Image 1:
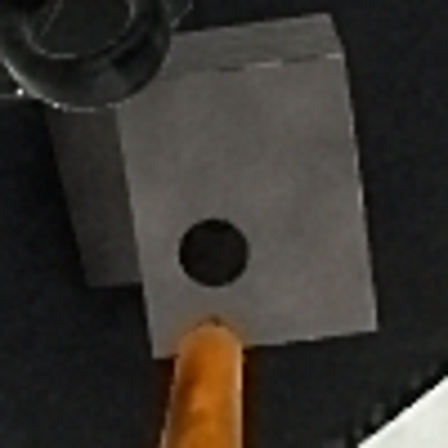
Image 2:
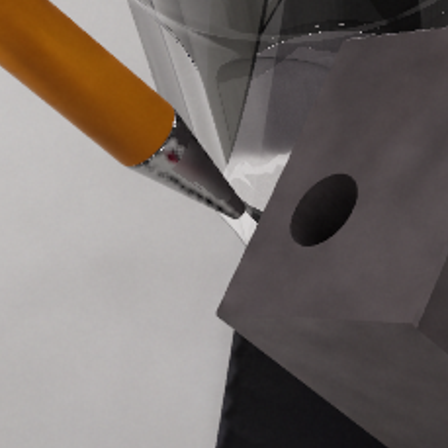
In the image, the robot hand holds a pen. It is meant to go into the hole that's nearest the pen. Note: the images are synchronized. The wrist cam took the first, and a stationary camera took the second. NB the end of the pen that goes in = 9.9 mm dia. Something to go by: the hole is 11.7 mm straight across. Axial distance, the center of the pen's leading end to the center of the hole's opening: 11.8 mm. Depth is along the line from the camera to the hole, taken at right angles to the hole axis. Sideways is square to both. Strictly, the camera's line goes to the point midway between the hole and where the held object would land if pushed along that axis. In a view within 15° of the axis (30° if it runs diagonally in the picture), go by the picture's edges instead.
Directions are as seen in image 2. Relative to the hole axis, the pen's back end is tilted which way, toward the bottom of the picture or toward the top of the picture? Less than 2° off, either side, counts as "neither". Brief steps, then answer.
Leading end at (239, 212)
30 mm back along its center line: (81, 81)
If it were straight, that would be at (81, 83)
The difference has a component of 1.5 px toward the top of the picture
At about 8.09 px/mm, that's 1.5 / 8.09 = 0.2 mm
Its back end leans asin(0.2 / 30) = 0° that way
So: neither

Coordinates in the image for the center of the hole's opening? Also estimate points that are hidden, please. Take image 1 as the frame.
(213, 253)

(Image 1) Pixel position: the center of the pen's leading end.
(213, 320)

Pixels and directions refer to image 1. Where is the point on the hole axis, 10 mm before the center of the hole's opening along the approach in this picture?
(212, 269)

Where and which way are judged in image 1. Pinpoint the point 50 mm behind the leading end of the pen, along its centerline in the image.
(204, 429)

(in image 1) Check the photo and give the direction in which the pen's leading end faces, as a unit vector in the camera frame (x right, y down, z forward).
[0.23, -0.29, 0.93]

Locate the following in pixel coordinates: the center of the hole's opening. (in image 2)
(323, 209)

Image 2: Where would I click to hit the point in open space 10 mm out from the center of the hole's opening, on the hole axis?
(276, 169)

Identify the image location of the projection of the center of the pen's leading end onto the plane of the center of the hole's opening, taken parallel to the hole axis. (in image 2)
(296, 259)

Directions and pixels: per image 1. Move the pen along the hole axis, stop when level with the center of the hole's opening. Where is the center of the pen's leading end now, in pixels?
(214, 299)

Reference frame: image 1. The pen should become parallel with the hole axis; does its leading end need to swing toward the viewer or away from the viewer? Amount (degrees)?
0°

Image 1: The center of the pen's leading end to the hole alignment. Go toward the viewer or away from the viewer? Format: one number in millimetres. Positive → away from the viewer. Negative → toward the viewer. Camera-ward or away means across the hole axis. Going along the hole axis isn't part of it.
-7.9
